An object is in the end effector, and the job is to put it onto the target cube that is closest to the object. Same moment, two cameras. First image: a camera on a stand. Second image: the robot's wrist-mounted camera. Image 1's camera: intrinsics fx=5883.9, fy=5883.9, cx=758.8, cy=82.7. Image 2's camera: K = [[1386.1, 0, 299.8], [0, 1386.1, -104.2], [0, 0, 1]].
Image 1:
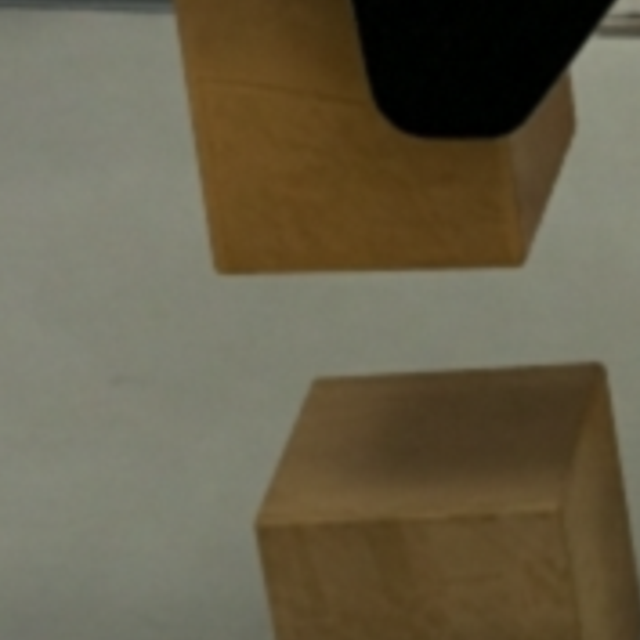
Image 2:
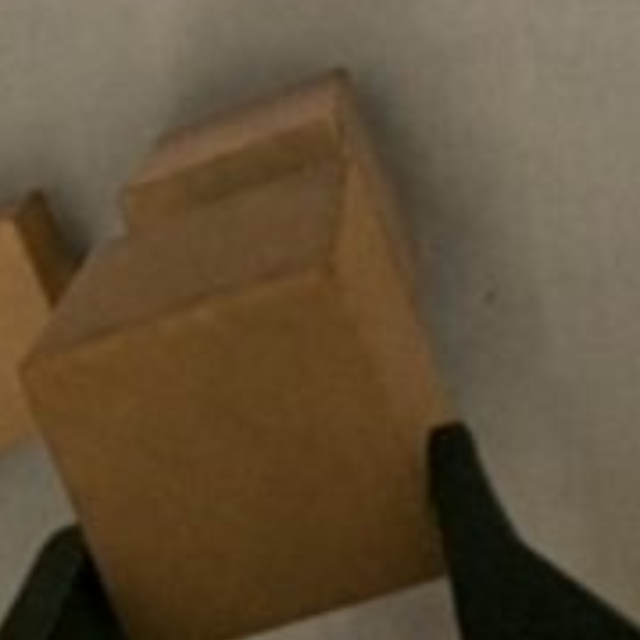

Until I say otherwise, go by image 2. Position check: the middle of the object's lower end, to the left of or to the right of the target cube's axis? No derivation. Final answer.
Right
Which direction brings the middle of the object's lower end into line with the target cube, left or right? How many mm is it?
2.6 mm left
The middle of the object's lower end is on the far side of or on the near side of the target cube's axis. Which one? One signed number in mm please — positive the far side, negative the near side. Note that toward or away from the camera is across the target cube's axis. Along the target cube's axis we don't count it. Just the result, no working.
-2.3
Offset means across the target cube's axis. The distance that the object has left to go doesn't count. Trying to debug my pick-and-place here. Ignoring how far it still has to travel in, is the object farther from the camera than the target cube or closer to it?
Closer
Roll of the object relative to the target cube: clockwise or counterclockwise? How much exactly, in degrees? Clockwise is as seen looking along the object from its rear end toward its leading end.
1° clockwise
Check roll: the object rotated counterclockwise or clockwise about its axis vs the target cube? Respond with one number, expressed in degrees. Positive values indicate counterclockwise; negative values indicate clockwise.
-1
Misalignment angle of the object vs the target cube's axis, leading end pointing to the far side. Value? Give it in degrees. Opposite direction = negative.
-2
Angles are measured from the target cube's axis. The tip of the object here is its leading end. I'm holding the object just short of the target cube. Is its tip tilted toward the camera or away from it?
Toward the camera.
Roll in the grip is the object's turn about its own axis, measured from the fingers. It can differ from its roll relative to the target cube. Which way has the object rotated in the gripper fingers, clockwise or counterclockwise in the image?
Counterclockwise
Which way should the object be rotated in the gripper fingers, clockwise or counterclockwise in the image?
Clockwise
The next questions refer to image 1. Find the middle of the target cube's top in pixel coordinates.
(432, 437)
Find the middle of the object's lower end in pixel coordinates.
(399, 203)
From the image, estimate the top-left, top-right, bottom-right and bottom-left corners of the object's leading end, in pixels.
(280, 138), (579, 130), (525, 271), (212, 279)
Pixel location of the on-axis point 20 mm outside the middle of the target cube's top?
(400, 249)
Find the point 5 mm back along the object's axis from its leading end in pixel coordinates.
(393, 156)
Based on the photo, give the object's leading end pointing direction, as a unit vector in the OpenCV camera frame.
[0.10, 0.90, 0.42]
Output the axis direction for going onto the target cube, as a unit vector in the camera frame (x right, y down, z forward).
[0.12, 0.91, 0.40]
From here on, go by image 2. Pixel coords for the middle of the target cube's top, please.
(266, 264)
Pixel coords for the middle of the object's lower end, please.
(271, 325)
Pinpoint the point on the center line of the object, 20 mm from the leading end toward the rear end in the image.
(248, 415)
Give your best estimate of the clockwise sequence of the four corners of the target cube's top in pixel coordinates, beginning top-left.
(109, 194), (334, 109), (425, 334), (200, 414)
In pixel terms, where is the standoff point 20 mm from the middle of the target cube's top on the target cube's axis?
(246, 326)
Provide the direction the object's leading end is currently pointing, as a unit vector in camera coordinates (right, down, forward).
[0.09, -0.11, 0.99]
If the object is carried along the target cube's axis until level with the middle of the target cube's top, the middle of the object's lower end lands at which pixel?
(291, 252)
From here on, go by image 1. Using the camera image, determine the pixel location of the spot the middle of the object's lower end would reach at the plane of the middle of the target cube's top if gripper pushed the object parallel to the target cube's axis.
(435, 420)
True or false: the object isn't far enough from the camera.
False
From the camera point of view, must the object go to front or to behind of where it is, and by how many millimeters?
To front, 3.4 mm
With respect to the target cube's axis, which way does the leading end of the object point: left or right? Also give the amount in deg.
1° left
